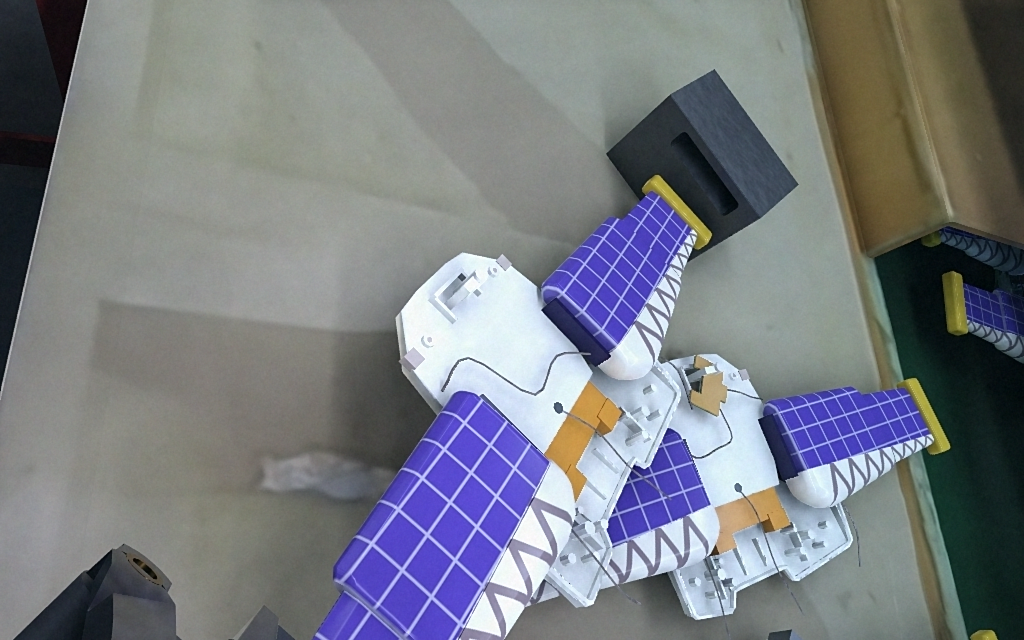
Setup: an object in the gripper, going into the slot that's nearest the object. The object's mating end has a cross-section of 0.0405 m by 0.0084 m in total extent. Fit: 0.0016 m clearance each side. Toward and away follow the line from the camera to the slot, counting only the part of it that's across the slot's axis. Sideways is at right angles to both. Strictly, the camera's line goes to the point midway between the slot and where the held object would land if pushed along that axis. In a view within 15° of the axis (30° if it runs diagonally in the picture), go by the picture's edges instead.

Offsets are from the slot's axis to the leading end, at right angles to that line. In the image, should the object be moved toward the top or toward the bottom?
Top
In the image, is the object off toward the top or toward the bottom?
Bottom
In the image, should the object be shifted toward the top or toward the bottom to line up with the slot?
Toward the top
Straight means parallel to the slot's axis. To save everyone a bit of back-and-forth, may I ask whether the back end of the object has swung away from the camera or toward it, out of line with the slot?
Toward
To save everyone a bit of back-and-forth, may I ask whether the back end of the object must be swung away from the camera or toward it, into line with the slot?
Away
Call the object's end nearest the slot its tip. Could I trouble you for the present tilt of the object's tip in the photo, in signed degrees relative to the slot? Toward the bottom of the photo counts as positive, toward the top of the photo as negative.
-10°
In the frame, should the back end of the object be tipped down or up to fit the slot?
up
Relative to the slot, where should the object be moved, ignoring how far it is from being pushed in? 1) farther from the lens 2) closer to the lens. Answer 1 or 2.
2
